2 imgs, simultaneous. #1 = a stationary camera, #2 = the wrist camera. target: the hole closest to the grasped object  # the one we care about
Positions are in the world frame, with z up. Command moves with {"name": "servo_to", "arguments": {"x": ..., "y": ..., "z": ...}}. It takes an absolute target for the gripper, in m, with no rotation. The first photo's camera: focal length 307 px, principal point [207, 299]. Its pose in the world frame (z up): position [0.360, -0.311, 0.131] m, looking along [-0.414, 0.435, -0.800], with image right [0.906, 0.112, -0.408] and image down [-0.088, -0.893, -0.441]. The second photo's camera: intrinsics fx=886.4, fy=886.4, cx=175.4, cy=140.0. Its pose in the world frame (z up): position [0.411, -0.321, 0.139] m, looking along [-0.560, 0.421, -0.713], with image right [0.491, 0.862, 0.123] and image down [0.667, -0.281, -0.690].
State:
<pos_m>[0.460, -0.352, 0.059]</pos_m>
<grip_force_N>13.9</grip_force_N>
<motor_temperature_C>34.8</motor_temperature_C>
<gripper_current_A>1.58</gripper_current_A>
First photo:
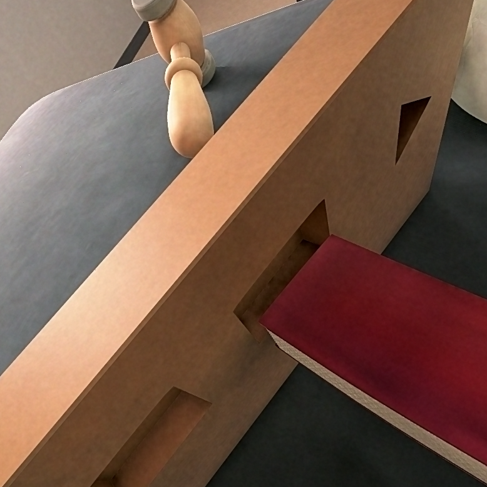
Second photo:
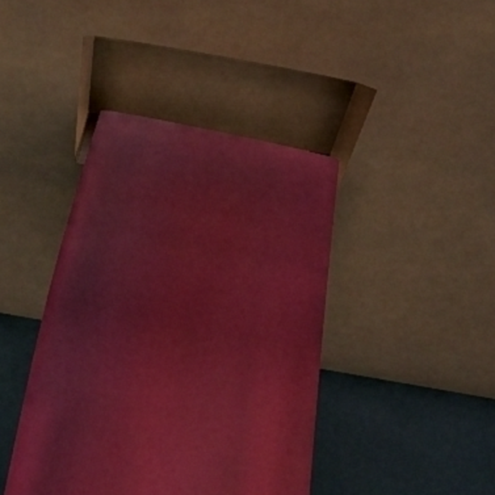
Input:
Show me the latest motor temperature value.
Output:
34.8 C
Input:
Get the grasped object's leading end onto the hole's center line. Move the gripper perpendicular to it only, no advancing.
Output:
{"name": "servo_to", "arguments": {"x": 0.460, "y": -0.352, "z": 0.068}}
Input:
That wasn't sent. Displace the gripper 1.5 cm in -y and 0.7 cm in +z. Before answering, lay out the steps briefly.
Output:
Now at [0.460, -0.352, 0.059]
Move by [0.000, -0.015, 0.007]
x: 0.460 + 0.000 = 0.460
y: -0.352 - 0.015 = -0.367
z: 0.059 + 0.007 = 0.066
So: {"name": "servo_to", "arguments": {"x": 0.460, "y": -0.367, "z": 0.066}}
